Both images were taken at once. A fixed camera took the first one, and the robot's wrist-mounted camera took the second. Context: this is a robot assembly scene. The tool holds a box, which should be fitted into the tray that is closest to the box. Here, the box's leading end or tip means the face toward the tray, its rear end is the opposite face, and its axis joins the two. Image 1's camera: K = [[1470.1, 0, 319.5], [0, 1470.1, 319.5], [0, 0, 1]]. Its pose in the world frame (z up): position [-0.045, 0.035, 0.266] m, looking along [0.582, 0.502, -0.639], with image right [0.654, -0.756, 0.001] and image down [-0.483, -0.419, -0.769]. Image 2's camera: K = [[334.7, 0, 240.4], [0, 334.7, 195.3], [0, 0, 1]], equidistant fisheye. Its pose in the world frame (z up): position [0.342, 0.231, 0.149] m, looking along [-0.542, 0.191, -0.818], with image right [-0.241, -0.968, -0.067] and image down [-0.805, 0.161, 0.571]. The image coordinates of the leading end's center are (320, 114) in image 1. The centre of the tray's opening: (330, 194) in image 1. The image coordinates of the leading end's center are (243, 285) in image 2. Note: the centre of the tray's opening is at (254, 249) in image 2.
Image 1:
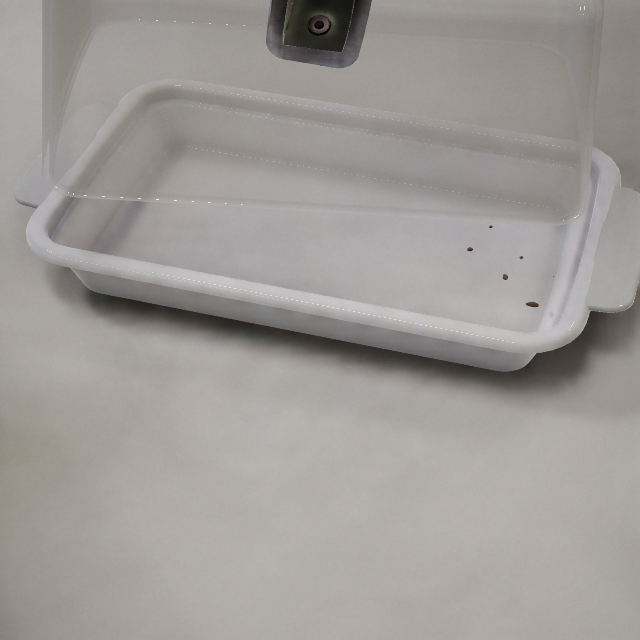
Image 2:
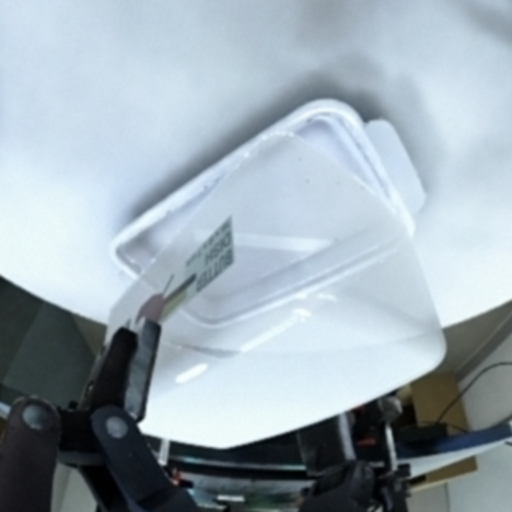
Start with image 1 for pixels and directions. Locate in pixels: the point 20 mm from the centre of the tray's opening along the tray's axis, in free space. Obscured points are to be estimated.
(331, 135)
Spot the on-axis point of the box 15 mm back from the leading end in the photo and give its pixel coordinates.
(322, 69)
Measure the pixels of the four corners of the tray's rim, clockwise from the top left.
(148, 79), (611, 153), (561, 339), (27, 238)
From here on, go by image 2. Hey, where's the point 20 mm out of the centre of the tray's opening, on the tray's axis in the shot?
(253, 277)
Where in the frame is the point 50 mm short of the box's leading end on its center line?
(245, 383)
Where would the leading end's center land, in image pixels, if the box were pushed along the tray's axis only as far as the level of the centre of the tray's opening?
(246, 249)
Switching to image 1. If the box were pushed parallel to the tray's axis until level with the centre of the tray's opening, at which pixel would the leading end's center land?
(320, 187)
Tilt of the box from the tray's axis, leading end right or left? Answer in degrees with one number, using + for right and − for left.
-2
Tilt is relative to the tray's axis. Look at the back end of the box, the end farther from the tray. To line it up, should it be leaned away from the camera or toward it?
Away
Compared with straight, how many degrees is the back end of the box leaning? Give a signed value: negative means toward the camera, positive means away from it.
-4°
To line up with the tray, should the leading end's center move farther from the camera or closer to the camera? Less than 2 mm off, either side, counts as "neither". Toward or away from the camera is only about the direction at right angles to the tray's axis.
closer
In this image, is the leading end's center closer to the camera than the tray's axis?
no
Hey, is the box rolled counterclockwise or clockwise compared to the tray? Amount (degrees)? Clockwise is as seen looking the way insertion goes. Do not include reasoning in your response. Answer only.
counterclockwise, 14°
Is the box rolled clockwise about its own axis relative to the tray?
no
